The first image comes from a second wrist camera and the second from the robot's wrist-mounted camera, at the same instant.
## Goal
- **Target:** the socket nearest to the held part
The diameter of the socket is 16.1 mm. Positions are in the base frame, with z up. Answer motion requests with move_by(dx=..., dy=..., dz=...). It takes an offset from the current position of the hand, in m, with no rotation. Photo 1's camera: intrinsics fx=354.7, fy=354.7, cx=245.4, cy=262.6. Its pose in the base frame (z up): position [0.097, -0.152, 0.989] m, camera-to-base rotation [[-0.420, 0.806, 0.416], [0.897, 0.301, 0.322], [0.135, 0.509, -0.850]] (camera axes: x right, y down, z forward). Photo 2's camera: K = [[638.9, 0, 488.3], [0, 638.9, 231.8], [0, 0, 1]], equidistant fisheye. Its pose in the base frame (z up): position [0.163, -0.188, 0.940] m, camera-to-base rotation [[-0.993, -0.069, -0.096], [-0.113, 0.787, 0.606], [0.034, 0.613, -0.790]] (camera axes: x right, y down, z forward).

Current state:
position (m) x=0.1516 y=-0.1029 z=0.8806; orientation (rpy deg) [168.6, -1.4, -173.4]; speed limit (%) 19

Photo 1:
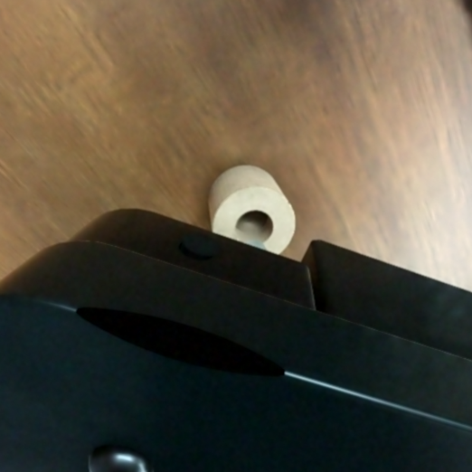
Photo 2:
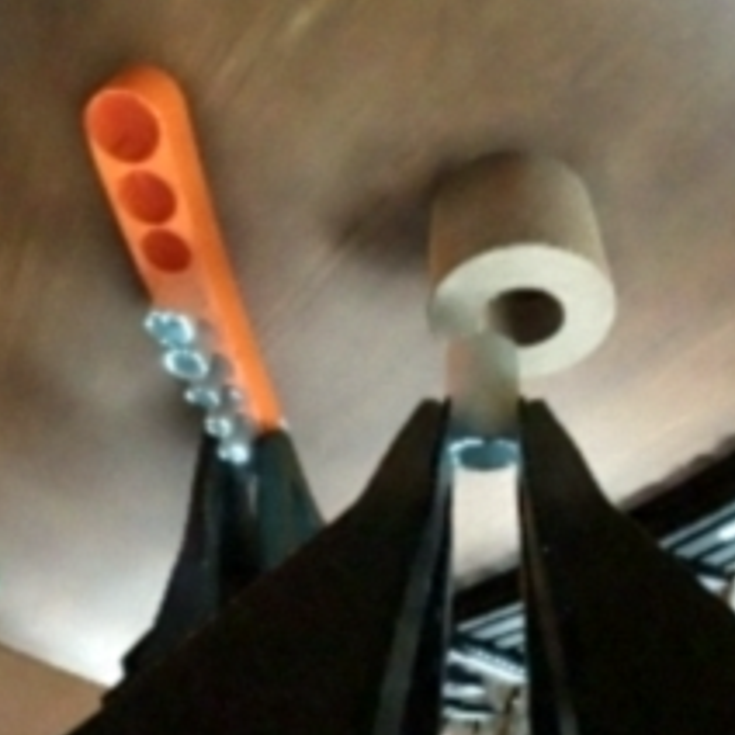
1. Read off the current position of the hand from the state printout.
x=0.1516 y=-0.1029 z=0.8806
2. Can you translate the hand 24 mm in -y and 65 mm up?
move_by(dx=0.0000, dy=-0.0240, dz=0.0650)
